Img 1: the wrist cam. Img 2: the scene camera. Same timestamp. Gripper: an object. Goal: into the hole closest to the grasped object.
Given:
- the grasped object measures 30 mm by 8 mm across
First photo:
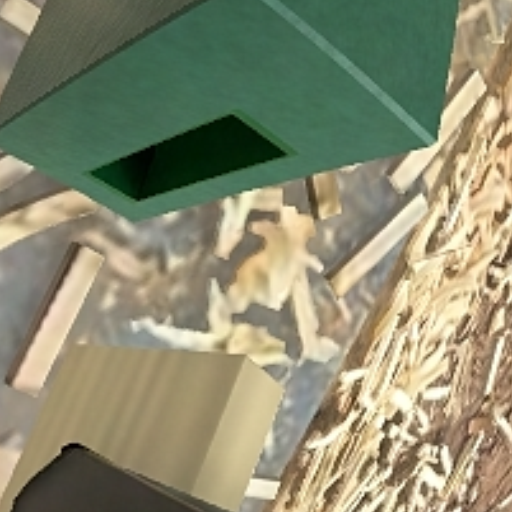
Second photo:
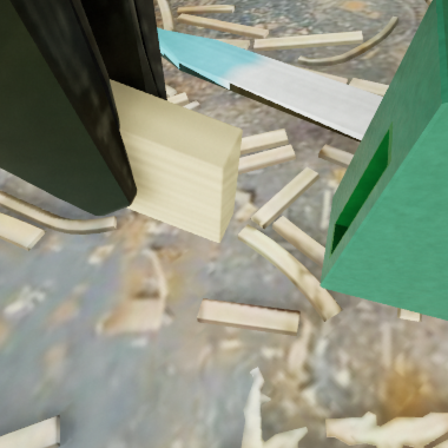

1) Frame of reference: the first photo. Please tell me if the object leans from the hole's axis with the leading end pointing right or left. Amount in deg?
5.2 degrees right
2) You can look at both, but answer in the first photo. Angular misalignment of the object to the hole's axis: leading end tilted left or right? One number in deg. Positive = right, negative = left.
5.2
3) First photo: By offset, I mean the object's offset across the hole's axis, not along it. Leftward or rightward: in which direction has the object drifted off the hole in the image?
Rightward
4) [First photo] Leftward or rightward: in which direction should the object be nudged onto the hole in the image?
Leftward
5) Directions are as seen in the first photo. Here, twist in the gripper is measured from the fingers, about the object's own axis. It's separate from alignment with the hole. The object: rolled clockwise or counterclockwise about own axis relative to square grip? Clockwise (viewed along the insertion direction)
clockwise
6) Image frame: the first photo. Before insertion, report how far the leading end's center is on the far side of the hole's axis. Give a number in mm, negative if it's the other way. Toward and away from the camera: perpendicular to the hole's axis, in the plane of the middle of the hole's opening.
3.2
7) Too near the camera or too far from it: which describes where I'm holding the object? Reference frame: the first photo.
Too far from it.
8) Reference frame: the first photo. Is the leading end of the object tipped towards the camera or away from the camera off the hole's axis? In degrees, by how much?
4.1 degrees away
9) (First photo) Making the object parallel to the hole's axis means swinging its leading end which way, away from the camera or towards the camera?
towards
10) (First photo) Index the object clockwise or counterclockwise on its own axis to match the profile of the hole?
counterclockwise
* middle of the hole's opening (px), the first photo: (177, 163)
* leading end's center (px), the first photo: (169, 363)
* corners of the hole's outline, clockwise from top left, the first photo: (87, 172), (231, 113), (289, 155), (137, 201)
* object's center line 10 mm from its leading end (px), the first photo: (136, 440)
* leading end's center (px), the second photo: (229, 195)
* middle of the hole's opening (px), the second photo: (356, 199)
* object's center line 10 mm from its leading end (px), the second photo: (178, 176)
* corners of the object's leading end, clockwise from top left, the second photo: (243, 128), (234, 212), (219, 244), (223, 170)
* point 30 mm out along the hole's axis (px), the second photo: (206, 159)
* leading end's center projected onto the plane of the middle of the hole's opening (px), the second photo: (354, 229)
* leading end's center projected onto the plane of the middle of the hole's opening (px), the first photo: (224, 190)
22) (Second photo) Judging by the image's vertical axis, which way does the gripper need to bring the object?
Up
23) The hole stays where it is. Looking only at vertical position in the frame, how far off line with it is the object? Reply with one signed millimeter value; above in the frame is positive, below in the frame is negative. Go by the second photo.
-5.4 mm
